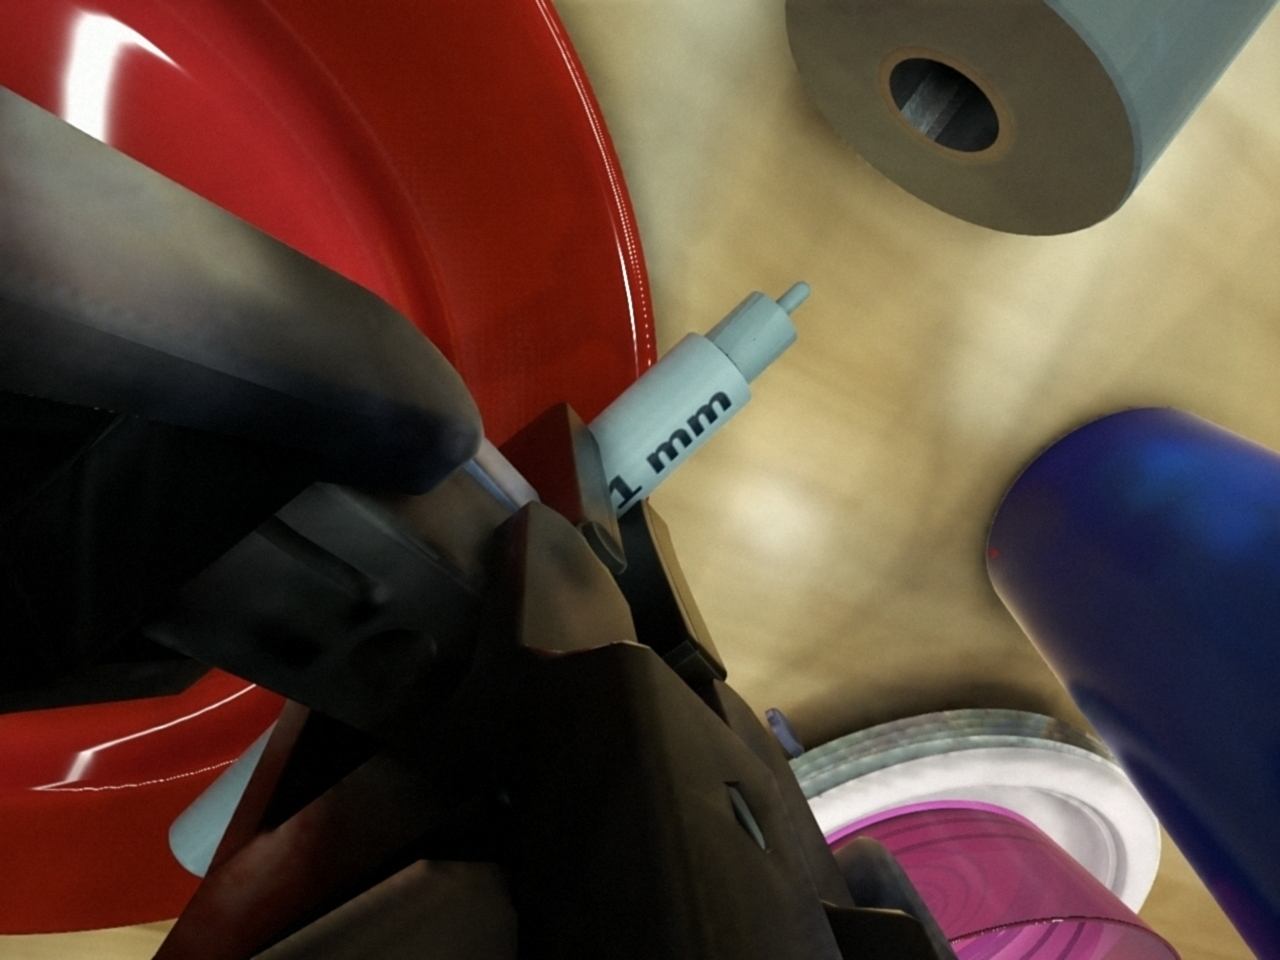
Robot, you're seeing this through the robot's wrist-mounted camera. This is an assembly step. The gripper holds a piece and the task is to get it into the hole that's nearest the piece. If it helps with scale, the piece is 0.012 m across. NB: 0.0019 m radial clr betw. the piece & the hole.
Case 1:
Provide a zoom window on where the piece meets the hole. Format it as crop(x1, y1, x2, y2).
crop(400, 0, 1190, 790)
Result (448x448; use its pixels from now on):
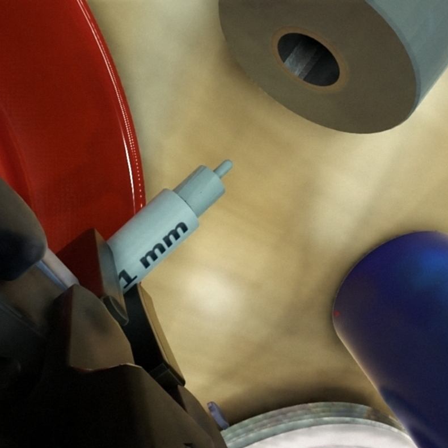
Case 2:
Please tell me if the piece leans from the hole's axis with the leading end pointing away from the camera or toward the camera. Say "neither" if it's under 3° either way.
Away
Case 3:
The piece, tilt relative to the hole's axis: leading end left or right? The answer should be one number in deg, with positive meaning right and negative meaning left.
10
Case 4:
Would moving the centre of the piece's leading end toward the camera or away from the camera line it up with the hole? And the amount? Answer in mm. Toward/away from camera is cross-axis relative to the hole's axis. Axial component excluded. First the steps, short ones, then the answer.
Leading end at [231, 161], hole at [307, 60]
Gap along the axis ≈ 26.2 mm
Pushed straight in, it lands at [299, 72]
Its miss has a component of 14.2 px away from the camera
Scale that way ≈ 2.46 px/mm
Offset = 14.2 / 2.46 = 5.8 mm
So: Toward, 5.8 mm
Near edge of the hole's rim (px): [321, 43]
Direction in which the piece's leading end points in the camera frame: [0.73, -0.68, 0.11]
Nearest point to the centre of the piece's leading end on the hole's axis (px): [236, 155]
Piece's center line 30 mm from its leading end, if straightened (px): [154, 263]
